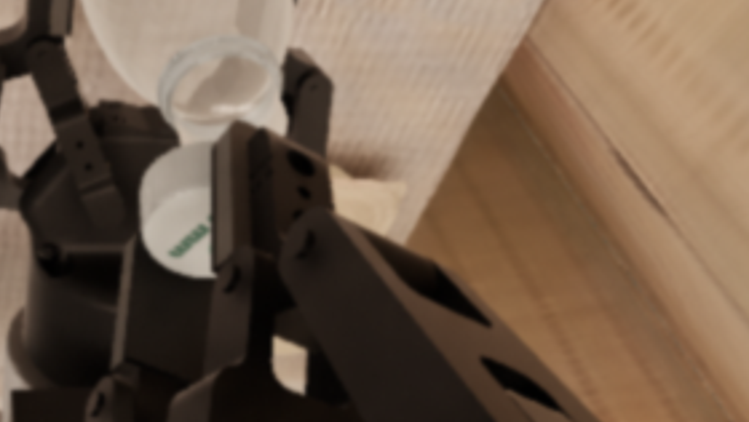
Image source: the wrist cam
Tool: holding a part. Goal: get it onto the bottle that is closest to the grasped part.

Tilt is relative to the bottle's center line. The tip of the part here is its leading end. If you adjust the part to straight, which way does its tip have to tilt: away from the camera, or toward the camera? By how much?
Toward the camera, 2.9 degrees
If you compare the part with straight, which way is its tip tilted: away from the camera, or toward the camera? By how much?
Away from the camera, 2.9 degrees
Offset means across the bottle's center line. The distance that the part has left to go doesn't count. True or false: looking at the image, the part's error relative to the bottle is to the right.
False
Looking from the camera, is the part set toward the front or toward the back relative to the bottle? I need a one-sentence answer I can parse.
It is set toward the front.
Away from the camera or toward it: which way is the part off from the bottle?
toward
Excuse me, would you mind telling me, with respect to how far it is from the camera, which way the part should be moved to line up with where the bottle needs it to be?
Farther from the camera
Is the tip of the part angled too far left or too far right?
Too far right
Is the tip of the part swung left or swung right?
It's swung right.
